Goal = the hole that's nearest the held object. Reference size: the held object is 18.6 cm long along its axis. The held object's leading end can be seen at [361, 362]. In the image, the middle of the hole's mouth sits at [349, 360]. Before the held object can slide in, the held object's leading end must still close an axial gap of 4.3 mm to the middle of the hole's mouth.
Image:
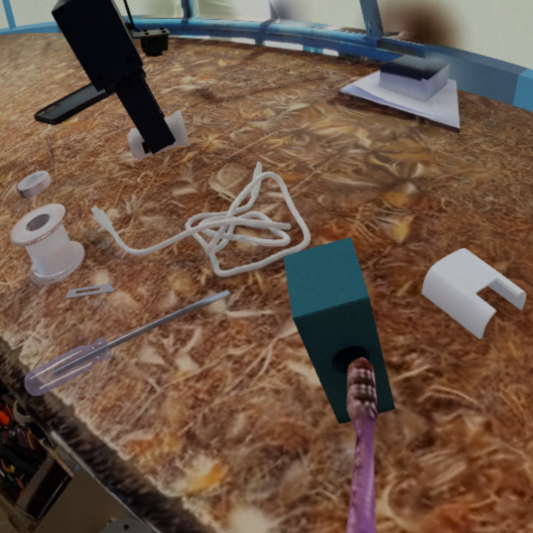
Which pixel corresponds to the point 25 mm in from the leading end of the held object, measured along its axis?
[360, 407]

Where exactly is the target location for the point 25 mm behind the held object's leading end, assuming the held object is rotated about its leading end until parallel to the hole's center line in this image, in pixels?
[373, 409]

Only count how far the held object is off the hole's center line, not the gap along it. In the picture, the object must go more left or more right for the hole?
More left

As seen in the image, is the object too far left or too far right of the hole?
Too far right

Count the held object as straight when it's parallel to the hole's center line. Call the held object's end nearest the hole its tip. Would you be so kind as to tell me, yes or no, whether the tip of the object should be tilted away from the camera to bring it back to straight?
No

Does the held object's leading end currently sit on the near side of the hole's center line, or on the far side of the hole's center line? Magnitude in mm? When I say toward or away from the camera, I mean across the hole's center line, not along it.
2 mm to the near side

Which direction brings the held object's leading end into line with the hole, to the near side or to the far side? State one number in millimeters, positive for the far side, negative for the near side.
2

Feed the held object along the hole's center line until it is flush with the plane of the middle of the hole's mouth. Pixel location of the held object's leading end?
[359, 355]

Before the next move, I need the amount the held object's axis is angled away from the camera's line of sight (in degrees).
47
